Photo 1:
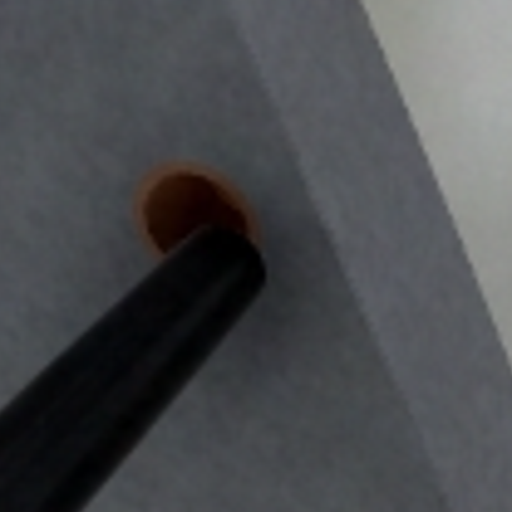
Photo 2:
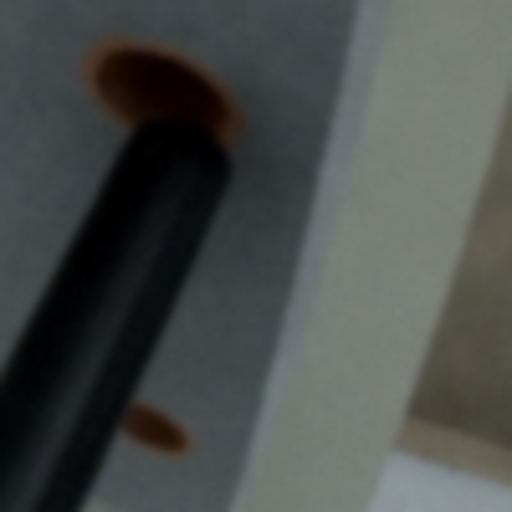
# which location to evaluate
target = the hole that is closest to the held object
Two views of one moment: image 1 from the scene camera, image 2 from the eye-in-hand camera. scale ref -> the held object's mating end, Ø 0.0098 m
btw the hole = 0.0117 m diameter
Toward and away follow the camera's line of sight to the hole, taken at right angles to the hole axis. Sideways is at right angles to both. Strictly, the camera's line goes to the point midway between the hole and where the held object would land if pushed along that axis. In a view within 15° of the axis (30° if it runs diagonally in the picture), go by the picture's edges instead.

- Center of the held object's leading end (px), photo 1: (228, 260)
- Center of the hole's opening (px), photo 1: (196, 225)
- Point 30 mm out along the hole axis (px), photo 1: (31, 388)
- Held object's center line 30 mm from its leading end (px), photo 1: (66, 433)
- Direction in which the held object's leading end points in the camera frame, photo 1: [0.49, -0.41, 0.77]
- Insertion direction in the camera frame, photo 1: [0.49, -0.40, 0.78]
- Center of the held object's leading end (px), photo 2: (186, 144)
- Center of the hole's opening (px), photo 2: (162, 97)
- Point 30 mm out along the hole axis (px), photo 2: (16, 398)
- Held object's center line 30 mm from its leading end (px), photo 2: (40, 440)
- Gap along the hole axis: 1 mm
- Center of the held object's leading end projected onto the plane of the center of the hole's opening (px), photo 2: (190, 135)
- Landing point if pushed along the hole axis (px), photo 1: (233, 256)
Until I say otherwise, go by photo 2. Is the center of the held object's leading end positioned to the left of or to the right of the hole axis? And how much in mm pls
Right, 3 mm
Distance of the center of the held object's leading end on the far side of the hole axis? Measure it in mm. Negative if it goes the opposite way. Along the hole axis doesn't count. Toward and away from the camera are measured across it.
+3
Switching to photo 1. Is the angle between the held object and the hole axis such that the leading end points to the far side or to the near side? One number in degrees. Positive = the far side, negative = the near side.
-1
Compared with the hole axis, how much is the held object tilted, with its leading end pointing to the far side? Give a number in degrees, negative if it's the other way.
-1
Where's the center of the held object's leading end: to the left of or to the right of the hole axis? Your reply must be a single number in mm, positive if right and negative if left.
+5
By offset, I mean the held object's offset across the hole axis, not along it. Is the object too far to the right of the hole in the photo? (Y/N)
Y
